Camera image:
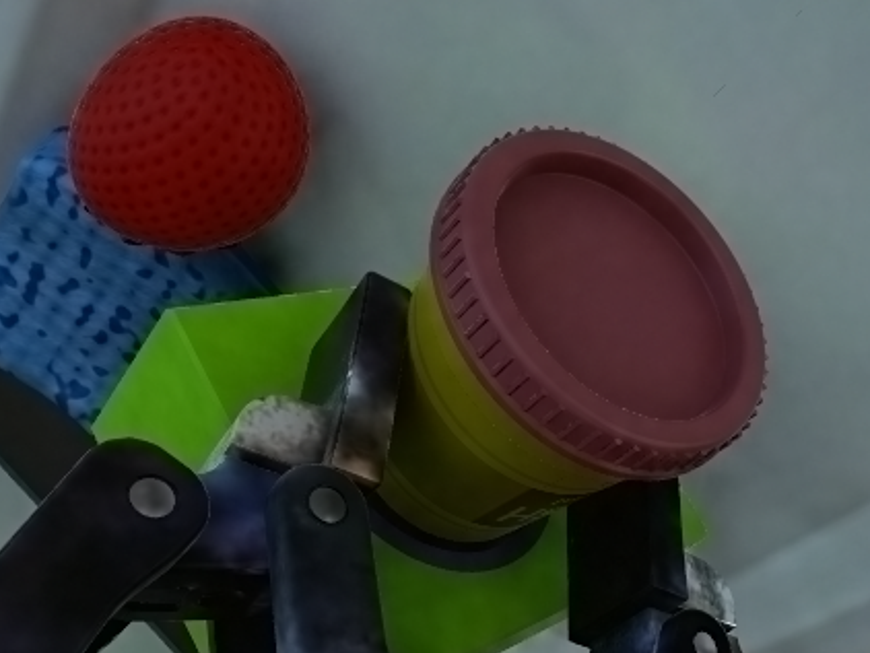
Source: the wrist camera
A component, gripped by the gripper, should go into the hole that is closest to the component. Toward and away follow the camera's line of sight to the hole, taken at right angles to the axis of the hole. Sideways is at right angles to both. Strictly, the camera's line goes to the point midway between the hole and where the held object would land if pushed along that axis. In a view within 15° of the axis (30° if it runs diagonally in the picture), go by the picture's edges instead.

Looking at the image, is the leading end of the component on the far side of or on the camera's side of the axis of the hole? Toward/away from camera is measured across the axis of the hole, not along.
camera's side
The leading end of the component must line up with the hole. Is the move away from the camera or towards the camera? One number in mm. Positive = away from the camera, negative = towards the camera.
1.5
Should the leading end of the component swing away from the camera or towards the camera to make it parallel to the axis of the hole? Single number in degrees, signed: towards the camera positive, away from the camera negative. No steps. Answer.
6.0
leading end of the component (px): [449, 443]
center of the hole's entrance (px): [438, 439]
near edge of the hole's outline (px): [367, 502]
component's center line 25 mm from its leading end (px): [527, 373]
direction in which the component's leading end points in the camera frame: [-0.54, 0.40, 0.74]
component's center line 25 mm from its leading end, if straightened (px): [536, 366]
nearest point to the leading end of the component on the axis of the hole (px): [447, 431]
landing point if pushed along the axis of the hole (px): [440, 451]
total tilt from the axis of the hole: 6.0 degrees
